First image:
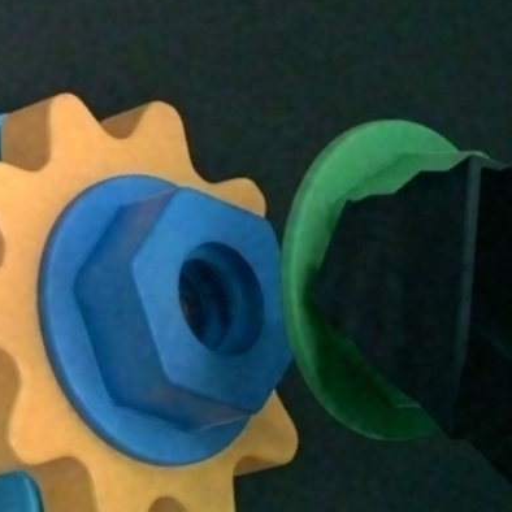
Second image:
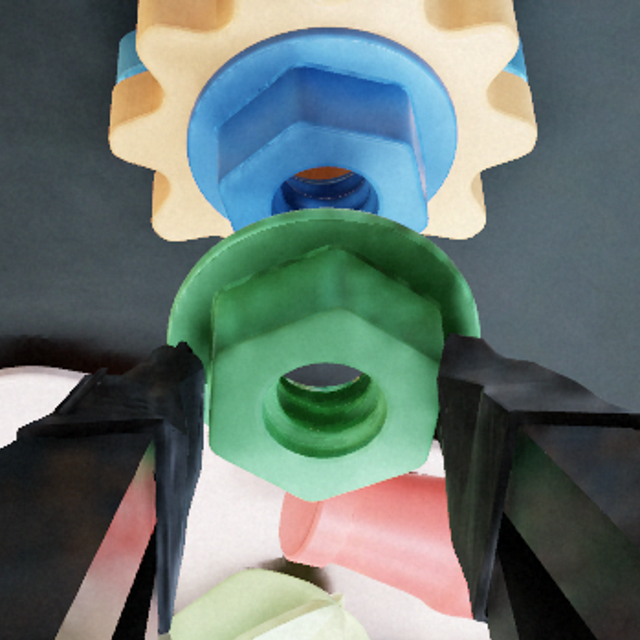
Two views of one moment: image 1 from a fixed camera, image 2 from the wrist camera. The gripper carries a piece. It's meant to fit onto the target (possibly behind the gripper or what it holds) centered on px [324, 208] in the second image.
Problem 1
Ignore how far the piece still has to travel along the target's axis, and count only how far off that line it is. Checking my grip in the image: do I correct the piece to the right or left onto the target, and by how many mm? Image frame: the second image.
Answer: Right, 0.9 mm
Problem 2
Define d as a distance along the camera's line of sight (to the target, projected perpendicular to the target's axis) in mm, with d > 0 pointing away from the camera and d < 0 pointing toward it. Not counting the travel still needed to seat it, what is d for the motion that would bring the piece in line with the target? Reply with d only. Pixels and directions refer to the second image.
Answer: 2.7
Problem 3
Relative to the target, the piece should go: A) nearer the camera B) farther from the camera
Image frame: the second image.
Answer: B
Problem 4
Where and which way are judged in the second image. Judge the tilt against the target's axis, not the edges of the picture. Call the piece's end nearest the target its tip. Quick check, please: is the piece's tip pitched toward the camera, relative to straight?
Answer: No
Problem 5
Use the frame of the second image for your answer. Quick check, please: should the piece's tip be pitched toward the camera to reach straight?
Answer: Yes
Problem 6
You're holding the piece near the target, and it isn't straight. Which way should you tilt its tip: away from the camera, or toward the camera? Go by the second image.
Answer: toward
